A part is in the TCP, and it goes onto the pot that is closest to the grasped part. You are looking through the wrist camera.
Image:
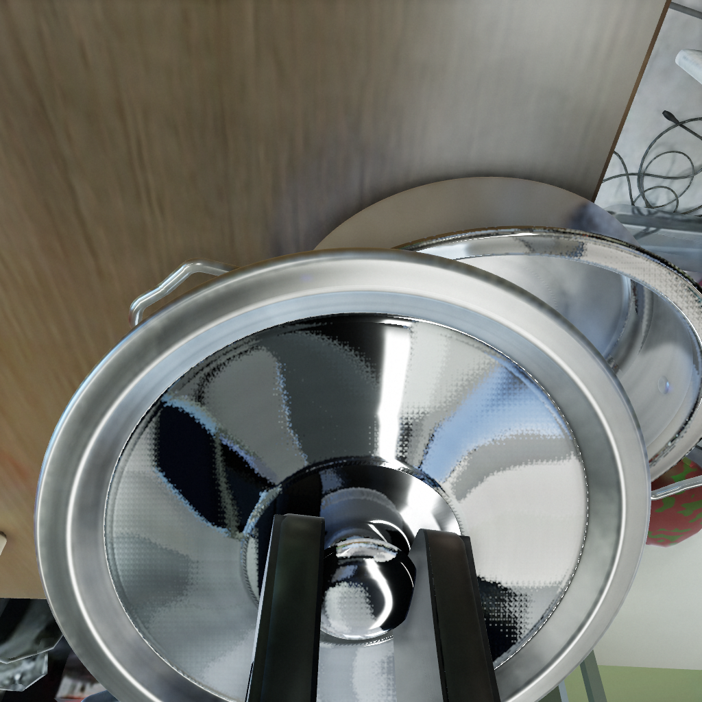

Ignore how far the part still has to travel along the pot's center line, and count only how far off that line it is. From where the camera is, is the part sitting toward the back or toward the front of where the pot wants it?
front
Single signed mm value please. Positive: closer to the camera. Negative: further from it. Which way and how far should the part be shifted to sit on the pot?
-11.7
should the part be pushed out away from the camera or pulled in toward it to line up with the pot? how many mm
pushed out away from the camera, 11.7 mm
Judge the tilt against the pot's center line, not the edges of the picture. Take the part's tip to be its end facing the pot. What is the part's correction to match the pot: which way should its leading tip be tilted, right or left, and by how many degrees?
Right, 9 degrees
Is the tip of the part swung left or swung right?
It's swung left.
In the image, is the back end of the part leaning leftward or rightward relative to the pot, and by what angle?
Rightward, 9°
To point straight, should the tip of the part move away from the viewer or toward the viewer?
toward
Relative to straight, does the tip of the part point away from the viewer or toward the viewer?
away
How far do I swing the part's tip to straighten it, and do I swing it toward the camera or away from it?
25°, toward the camera
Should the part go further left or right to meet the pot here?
right
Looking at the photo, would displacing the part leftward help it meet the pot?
No
